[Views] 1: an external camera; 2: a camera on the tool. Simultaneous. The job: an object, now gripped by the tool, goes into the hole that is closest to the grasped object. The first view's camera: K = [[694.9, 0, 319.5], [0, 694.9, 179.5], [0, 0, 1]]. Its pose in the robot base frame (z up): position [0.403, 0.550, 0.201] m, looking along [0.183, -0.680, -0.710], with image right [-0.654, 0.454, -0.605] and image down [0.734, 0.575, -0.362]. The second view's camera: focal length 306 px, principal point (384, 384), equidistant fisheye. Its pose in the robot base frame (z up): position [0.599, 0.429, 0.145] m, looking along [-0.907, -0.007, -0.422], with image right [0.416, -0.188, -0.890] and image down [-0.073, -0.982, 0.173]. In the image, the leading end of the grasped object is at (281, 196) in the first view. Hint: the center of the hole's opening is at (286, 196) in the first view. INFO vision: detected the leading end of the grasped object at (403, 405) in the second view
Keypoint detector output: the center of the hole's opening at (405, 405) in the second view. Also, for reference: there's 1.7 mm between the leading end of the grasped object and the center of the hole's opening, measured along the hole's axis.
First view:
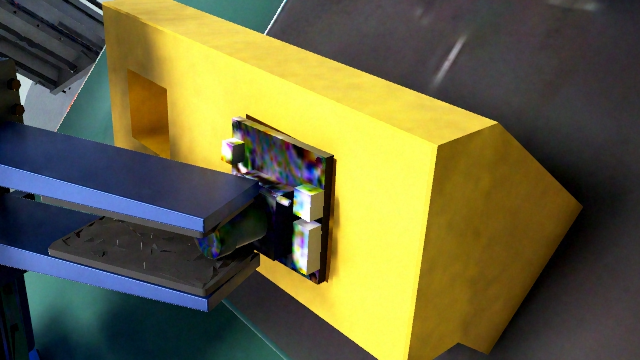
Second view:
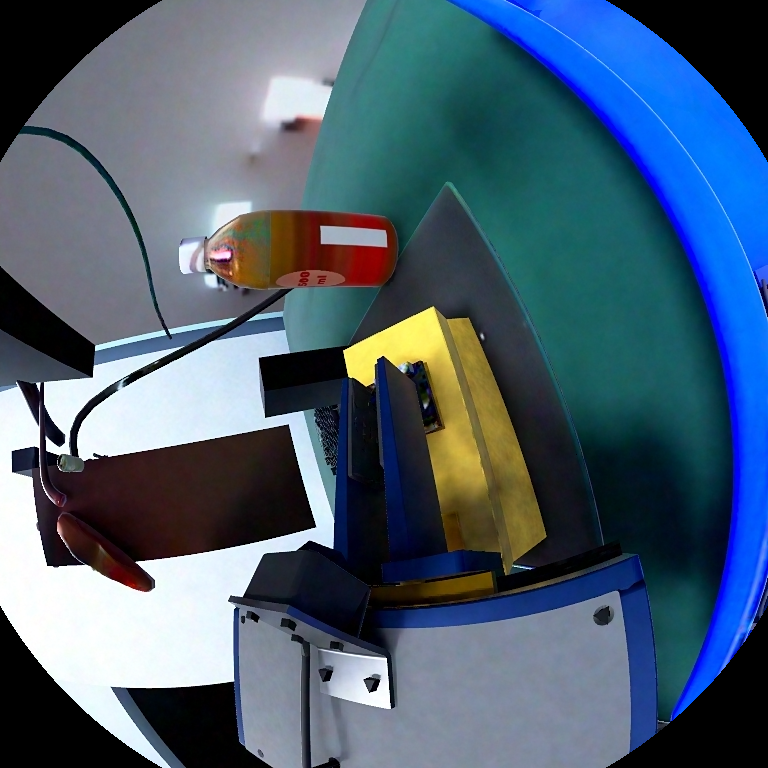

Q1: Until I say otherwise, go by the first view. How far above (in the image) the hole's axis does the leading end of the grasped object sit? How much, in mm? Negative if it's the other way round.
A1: 0.5
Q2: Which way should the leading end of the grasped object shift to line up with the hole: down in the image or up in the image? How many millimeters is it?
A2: down, 0.5 mm
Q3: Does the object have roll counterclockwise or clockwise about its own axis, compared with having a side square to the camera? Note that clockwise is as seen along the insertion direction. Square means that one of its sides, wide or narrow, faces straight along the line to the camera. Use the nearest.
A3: clockwise
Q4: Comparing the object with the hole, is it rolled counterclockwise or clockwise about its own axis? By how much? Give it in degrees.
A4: counterclockwise, 2°
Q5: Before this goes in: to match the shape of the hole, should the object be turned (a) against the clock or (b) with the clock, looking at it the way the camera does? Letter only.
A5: b
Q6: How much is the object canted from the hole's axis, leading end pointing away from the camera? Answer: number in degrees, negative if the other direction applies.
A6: 4
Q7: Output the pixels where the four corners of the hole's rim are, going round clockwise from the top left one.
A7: (245, 113), (337, 159), (329, 283), (245, 226)
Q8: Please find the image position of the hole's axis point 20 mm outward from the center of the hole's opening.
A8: (229, 218)
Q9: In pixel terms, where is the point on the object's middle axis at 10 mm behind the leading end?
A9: (254, 206)
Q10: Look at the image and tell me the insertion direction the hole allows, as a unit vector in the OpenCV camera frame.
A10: [0.74, -0.27, 0.62]
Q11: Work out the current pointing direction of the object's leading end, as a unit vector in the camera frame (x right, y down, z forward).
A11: [0.70, -0.25, 0.66]
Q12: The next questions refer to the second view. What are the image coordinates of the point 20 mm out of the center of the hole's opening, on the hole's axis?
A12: (387, 401)
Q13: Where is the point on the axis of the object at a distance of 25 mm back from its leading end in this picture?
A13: (377, 399)
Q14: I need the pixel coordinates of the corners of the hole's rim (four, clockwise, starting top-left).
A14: (370, 384), (426, 361), (445, 428), (384, 447)
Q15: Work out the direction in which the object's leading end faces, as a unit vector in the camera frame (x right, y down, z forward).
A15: [0.55, 0.17, 0.82]
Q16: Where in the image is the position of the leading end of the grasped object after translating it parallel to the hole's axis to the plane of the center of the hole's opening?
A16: (404, 405)
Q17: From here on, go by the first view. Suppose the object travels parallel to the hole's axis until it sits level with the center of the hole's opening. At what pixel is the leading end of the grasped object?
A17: (286, 195)
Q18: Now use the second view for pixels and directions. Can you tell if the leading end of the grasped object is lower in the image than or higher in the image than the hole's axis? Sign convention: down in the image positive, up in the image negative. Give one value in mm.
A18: 0.4
